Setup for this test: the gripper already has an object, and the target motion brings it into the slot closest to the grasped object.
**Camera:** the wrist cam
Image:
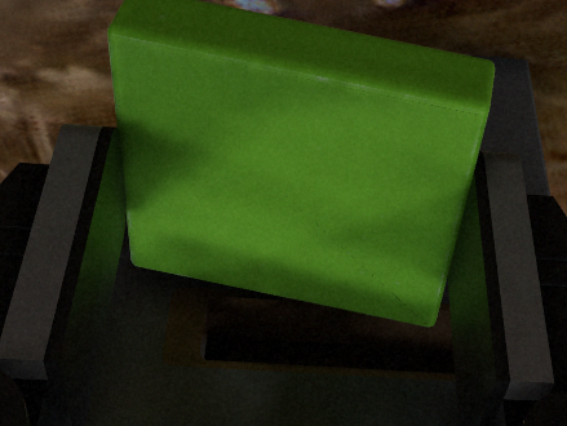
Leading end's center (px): (288, 274)
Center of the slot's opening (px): (362, 336)
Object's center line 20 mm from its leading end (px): (295, 192)
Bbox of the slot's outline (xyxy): [198, 295, 520, 377]
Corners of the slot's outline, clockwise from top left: (207, 295), (512, 314), (520, 377), (198, 359)
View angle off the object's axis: 36 deg
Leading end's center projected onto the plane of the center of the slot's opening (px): (285, 302)
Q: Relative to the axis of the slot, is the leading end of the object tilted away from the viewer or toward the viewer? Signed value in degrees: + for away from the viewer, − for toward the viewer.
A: 1
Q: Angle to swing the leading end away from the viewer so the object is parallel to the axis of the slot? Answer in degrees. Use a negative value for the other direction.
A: -1
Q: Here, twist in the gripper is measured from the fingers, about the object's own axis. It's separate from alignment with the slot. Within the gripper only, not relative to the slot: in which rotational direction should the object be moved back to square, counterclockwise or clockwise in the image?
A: Counterclockwise
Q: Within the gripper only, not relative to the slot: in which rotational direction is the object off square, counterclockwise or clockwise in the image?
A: Clockwise
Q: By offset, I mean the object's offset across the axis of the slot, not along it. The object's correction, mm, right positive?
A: 13.1 mm
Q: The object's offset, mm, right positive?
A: -13.1 mm
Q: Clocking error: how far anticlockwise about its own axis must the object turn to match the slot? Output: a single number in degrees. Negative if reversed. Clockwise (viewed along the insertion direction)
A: 10
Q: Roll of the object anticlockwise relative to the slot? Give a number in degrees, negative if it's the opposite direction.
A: -10
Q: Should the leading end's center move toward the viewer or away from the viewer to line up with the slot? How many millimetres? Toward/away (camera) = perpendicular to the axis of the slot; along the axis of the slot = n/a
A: 4.5 mm toward
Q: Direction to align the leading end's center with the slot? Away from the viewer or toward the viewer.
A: Toward
